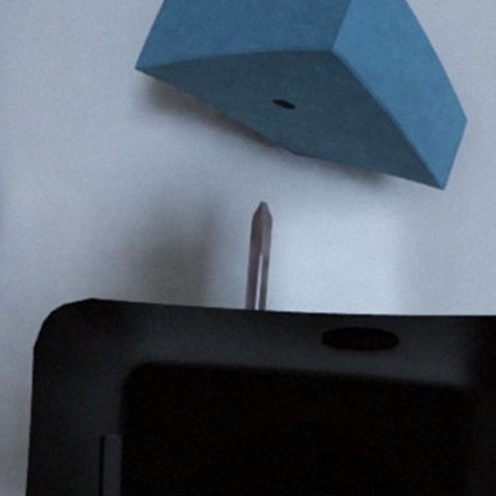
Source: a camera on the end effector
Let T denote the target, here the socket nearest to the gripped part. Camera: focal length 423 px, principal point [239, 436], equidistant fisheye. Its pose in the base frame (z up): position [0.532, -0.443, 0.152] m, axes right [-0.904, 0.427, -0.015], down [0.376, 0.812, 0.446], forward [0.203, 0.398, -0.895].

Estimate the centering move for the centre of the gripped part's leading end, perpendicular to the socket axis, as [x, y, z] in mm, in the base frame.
[2.5, -2.3, -4.5]
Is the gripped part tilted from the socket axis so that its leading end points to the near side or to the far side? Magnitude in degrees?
far side, 8°
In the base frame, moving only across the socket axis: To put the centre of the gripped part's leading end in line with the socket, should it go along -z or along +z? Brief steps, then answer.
Move right ≈ -3.3 mm, along [-0.73, 0.68, -0.01]
Move to the far side ≈ 4.5 mm, along [0.00, 0.00, -1.00]
z: -3.3 × -0.01 + 4.5 × -1.0 = -4.5 mm
=> -z
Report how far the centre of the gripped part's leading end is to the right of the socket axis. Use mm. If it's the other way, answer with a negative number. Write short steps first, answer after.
Leading end at [263, 201], socket at [284, 104]
Gap along the axis ≈ 27.3 mm
Pushed straight in, it lands at [299, 103]
Its miss has a component of 13.9 px right
Scale that way ≈ 4.15 px/mm
Offset = 13.9 / 4.15 = 3.3 mm
=> 3.3
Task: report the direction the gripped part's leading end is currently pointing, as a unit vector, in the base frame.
[-0.49, -0.86, -0.14]
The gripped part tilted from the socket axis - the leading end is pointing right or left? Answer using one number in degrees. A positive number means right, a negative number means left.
-13
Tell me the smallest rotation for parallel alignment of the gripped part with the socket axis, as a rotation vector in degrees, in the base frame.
[-6, 5, -14]
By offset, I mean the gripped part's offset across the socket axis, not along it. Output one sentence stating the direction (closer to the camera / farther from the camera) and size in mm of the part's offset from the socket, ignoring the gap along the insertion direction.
The part is 4.5 mm closer to the camera.
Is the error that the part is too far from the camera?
No
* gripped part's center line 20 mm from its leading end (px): [257, 282]
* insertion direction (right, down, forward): [0.31, -0.85, -0.43]
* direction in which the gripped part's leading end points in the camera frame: [0.07, -0.94, -0.32]
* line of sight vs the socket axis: 71°
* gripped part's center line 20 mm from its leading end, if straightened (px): [237, 278]
